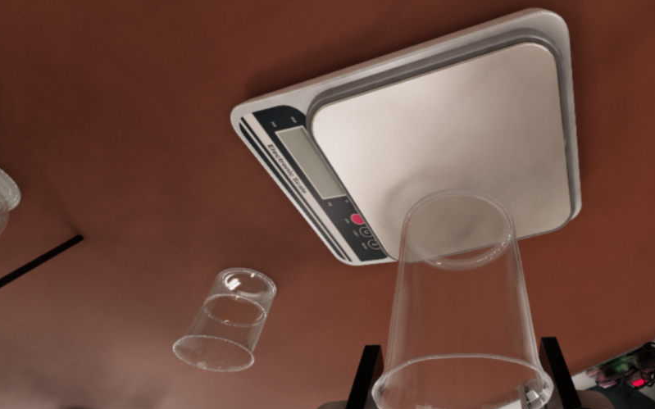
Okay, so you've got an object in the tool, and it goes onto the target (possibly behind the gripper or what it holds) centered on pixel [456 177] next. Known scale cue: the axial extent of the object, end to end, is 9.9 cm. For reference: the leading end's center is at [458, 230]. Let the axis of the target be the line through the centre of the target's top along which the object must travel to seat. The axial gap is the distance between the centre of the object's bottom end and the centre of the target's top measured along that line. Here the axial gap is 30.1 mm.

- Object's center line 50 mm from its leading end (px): [460, 299]
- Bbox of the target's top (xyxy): [296, 31, 574, 267]
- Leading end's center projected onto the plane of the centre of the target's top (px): [456, 198]
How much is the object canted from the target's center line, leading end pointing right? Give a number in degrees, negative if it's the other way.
1
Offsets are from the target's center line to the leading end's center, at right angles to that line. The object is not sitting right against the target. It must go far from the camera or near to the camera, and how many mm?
Near to the camera, by 16.4 mm.
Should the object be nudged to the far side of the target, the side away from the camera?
No
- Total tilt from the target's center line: 1 degree
